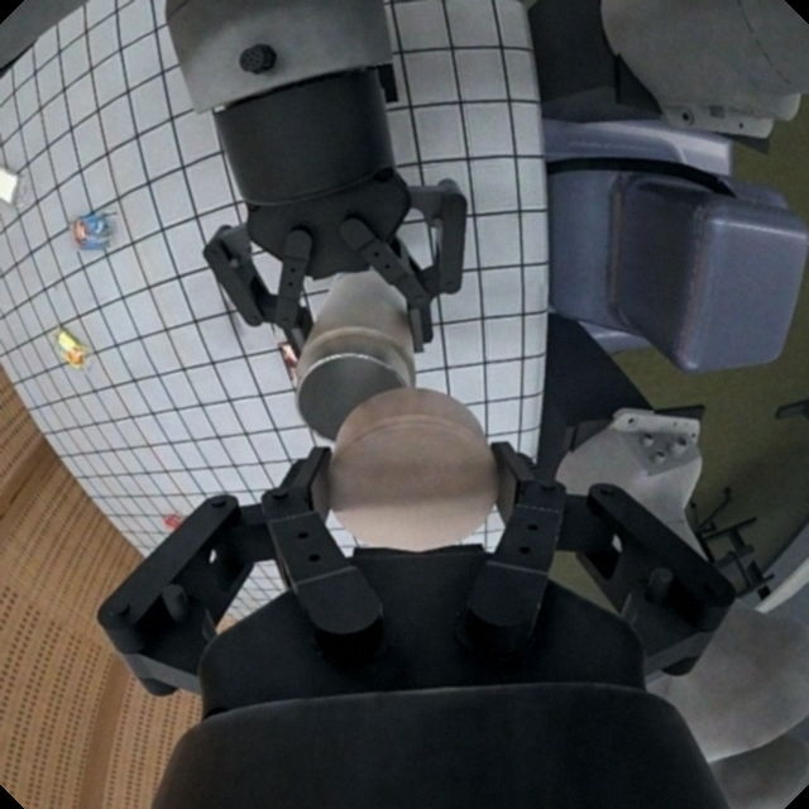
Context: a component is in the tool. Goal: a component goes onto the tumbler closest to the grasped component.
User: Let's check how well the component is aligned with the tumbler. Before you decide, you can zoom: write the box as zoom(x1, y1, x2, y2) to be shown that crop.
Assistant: zoom(200, 230, 550, 580)
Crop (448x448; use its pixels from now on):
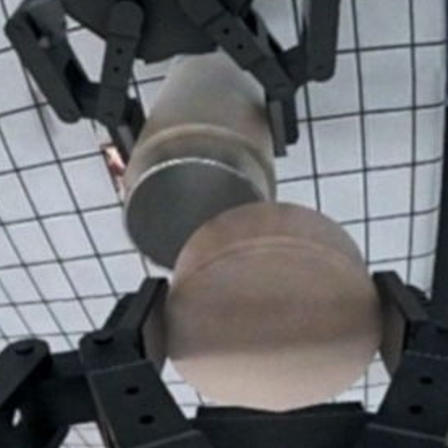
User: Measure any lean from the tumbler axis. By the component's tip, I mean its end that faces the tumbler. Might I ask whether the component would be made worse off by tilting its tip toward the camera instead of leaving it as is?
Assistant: No
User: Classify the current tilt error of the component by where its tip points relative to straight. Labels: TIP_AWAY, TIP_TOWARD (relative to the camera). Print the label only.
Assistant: TIP_AWAY
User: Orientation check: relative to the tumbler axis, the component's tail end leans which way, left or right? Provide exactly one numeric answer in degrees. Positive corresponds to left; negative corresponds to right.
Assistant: +1
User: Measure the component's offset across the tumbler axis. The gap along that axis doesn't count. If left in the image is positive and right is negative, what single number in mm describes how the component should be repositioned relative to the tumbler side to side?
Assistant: +27.1 mm
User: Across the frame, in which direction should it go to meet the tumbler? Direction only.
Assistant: left
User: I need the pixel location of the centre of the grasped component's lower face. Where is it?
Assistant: (270, 291)
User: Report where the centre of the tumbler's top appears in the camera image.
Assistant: (195, 224)
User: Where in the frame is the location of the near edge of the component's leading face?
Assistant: (278, 200)
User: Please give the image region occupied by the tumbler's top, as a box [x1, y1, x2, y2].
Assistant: [121, 158, 270, 279]
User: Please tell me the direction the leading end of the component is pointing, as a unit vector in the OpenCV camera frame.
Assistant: [-0.01, -0.42, 0.91]
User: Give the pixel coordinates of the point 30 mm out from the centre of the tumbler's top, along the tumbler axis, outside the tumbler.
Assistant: (188, 278)
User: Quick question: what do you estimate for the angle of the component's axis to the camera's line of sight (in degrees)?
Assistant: 33°
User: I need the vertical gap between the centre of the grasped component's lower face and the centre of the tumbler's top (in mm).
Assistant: 33.1 mm
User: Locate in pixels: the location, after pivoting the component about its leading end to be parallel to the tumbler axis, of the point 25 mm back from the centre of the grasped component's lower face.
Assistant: (274, 351)
